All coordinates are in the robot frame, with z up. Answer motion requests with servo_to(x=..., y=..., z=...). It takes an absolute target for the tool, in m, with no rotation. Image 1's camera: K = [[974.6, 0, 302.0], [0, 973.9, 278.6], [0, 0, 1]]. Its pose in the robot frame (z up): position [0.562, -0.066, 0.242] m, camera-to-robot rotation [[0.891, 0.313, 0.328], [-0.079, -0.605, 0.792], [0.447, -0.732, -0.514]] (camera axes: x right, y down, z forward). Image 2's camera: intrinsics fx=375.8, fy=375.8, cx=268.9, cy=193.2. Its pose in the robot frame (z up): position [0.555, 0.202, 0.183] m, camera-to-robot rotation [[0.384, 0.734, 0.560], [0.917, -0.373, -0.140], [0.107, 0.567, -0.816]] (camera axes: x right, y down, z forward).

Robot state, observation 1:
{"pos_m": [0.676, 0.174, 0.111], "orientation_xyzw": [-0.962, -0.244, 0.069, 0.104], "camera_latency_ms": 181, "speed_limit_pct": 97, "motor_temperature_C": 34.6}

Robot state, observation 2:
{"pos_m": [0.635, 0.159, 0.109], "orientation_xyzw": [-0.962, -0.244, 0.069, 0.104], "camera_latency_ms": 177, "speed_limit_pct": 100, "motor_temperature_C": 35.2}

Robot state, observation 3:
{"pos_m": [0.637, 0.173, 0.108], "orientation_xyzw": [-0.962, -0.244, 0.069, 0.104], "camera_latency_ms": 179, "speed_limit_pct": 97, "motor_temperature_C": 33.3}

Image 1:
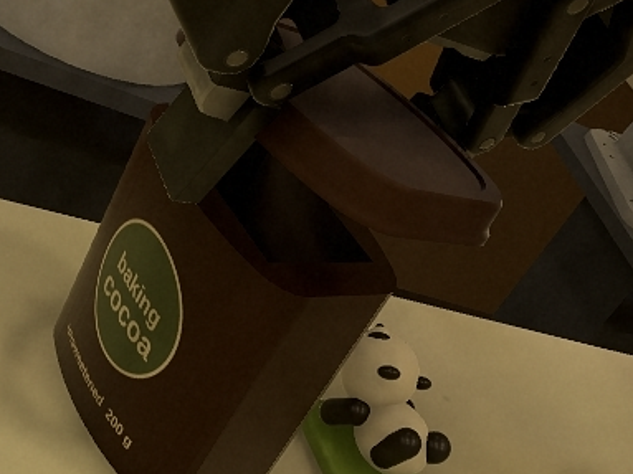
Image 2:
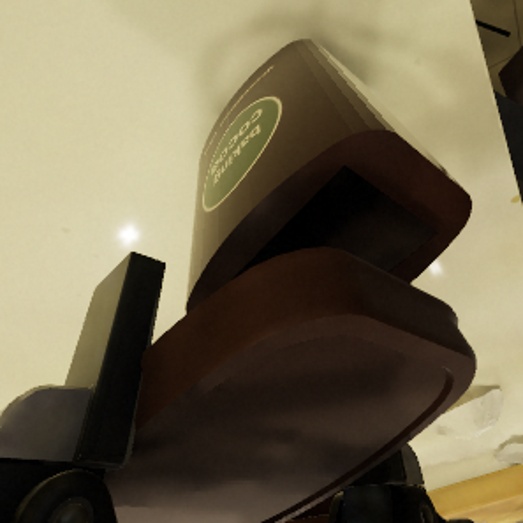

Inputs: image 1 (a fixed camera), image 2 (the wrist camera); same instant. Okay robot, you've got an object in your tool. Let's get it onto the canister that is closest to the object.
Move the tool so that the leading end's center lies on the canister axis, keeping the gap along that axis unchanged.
servo_to(x=0.640, y=0.198, z=0.108)
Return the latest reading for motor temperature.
33.3 C
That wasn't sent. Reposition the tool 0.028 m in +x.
servo_to(x=0.665, y=0.173, z=0.108)
